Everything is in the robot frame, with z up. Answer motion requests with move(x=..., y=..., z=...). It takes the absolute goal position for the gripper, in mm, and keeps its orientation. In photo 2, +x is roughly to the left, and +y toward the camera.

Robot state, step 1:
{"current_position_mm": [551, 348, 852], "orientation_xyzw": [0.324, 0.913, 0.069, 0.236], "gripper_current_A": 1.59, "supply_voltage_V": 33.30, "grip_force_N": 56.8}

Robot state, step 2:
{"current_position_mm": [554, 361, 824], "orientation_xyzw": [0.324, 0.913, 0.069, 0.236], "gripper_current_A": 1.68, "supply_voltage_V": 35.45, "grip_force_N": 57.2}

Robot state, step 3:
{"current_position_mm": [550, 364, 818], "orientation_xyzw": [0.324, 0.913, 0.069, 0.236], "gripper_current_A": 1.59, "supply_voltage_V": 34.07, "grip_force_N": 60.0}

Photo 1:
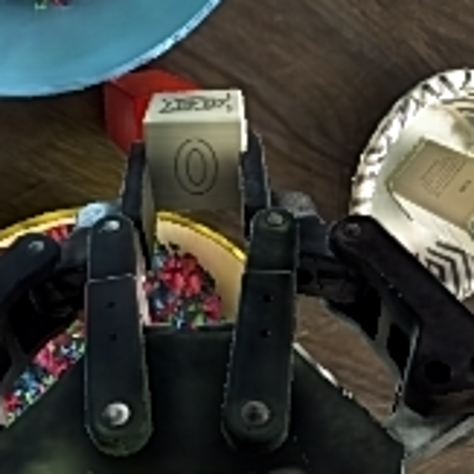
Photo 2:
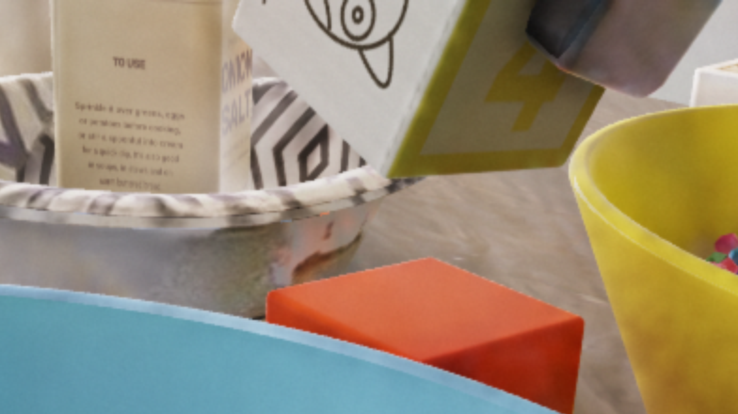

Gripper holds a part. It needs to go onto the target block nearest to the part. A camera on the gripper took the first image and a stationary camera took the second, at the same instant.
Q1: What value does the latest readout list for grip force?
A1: 60.0 N

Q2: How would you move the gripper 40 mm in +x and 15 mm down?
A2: move(x=590, y=364, z=803)

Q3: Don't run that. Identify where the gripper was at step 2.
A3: [554, 361, 824]

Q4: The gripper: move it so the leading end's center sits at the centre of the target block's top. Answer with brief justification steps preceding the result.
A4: Now at [550, 364, 818]
Move by [-5, -3, -25]
x: 550 - 5 = 545
y: 364 - 3 = 361
z: 818 - 25 = 793
Final answer: move(x=545, y=361, z=793)
